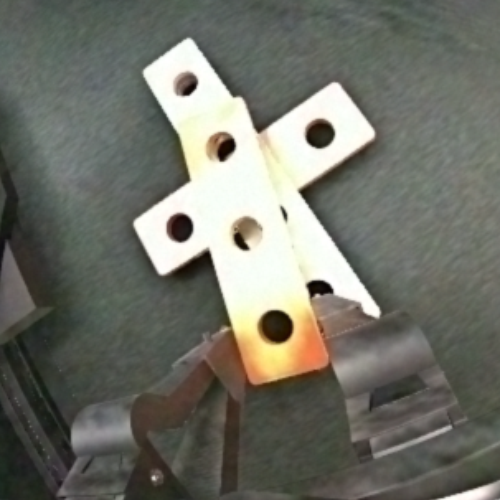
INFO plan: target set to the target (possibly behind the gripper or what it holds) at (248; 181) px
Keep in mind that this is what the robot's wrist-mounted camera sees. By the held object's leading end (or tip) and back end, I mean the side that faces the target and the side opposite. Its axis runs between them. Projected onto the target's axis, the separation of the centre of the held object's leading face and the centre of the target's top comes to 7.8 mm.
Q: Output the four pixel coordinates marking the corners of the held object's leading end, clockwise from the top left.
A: (180, 125), (244, 99), (332, 362), (254, 384)
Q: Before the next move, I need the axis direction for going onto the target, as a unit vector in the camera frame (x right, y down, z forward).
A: [0.21, 0.26, 0.94]
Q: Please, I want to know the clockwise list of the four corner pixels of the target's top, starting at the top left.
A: (139, 71), (189, 35), (385, 315), (320, 357)
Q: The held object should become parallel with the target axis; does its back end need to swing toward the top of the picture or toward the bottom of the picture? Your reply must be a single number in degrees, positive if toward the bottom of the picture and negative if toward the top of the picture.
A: +4
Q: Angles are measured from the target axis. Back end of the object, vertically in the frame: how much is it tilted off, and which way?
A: 4°, up
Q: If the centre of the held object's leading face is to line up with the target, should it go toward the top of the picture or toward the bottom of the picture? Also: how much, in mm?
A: 22.4 mm up
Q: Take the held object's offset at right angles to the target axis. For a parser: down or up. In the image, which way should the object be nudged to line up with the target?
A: up
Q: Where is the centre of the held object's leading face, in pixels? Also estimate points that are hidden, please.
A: (248, 236)
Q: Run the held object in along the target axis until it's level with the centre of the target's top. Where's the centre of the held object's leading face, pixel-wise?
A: (253, 237)
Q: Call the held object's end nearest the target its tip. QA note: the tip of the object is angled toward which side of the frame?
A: Right
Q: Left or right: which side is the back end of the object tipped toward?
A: Left
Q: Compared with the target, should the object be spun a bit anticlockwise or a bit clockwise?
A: anticlockwise
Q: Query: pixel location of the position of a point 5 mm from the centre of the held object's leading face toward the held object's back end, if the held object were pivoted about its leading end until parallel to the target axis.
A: (245, 235)
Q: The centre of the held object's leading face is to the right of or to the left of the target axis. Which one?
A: Right
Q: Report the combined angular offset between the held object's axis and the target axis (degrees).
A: 4
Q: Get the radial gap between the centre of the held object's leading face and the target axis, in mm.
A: 22.5
